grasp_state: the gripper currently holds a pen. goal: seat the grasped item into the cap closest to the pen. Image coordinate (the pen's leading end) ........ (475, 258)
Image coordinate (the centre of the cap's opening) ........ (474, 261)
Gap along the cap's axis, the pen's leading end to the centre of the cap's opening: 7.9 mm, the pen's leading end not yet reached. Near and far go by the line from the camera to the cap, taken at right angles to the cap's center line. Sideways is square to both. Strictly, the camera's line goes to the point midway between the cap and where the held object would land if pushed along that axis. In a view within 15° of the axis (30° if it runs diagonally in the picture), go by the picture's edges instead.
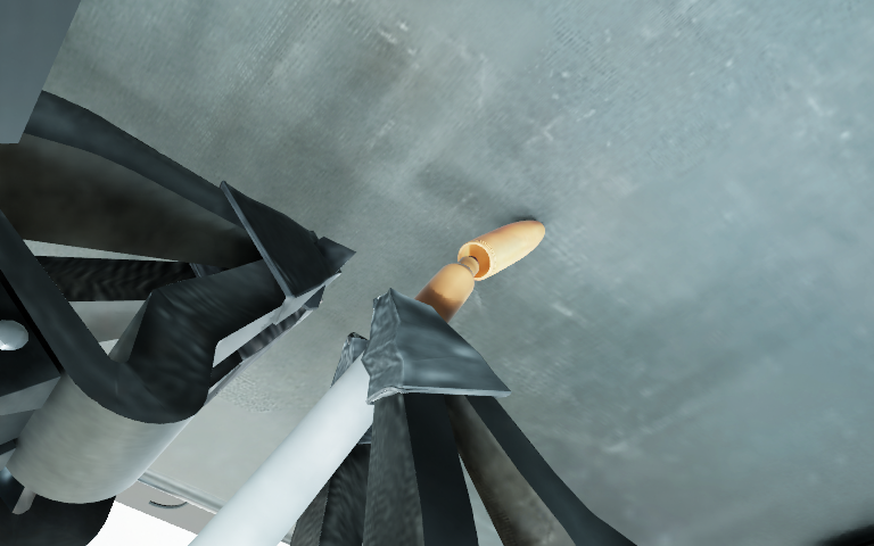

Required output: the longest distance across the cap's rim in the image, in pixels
35 px
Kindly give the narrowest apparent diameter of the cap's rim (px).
29 px
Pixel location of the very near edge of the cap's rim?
(488, 254)
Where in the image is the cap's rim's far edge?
(461, 267)
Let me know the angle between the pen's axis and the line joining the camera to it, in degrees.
36°
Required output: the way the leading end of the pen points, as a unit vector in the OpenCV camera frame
[0.43, -0.47, 0.77]
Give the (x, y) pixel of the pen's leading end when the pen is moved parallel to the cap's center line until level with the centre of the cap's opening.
(486, 252)
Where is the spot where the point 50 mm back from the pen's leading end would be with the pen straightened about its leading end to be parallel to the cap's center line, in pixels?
(373, 308)
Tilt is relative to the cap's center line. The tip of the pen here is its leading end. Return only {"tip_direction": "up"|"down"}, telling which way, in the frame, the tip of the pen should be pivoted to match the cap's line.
{"tip_direction": "down"}
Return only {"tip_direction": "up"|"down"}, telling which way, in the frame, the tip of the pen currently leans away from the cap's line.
{"tip_direction": "up"}
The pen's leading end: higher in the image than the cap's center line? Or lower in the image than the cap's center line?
Higher
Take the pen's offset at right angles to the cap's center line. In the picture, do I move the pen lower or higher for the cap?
Move it lower in the picture.
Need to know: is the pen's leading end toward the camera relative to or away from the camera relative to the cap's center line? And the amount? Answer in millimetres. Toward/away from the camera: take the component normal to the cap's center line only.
Toward, 5.5 mm
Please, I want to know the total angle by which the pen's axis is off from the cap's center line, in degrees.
14°
